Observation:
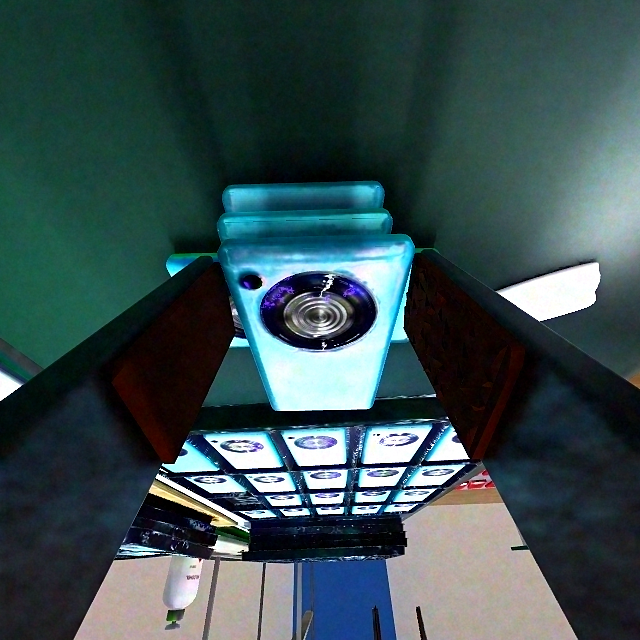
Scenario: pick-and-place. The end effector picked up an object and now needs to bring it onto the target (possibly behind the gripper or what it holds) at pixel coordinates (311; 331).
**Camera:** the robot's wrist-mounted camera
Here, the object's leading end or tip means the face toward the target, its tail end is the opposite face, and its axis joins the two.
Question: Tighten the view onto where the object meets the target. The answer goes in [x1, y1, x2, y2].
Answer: [160, 110, 530, 480]
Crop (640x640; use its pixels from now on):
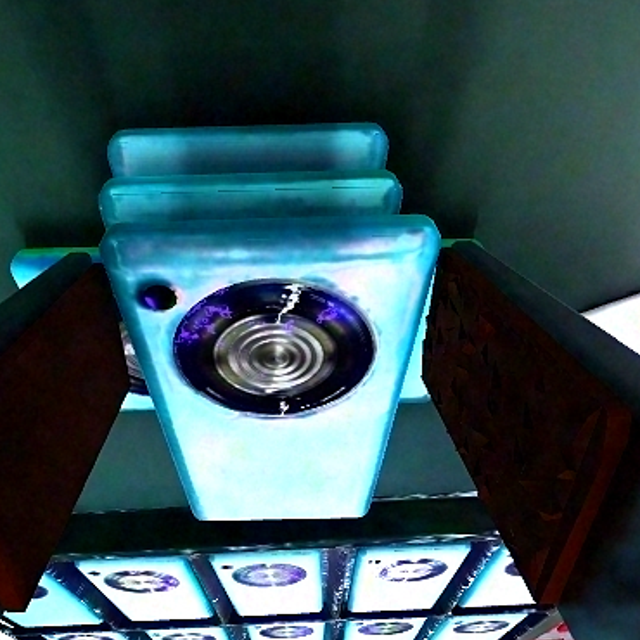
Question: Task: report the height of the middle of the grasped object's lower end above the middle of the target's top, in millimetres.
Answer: 7.5
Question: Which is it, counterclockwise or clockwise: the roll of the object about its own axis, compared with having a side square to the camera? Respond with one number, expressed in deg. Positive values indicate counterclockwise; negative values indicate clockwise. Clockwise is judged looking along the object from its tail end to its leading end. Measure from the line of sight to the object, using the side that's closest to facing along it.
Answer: 1
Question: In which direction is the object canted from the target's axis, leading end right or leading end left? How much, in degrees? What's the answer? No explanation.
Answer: 1° right
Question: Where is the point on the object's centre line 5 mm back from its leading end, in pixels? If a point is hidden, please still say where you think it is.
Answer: [276, 423]
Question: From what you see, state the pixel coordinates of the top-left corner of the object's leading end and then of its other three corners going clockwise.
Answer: [99, 219], [439, 209], [366, 500], [195, 503]
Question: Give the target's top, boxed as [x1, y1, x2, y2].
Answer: [96, 191, 402, 483]
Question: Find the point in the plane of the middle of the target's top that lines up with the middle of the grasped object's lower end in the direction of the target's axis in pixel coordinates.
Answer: [275, 382]
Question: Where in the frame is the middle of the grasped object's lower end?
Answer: [276, 406]
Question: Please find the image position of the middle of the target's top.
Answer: [261, 382]
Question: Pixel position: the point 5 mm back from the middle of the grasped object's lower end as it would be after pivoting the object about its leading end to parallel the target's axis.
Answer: [277, 423]
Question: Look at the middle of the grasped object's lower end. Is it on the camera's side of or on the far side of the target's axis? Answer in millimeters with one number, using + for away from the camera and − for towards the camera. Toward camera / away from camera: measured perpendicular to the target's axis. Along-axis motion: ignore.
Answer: -0.1
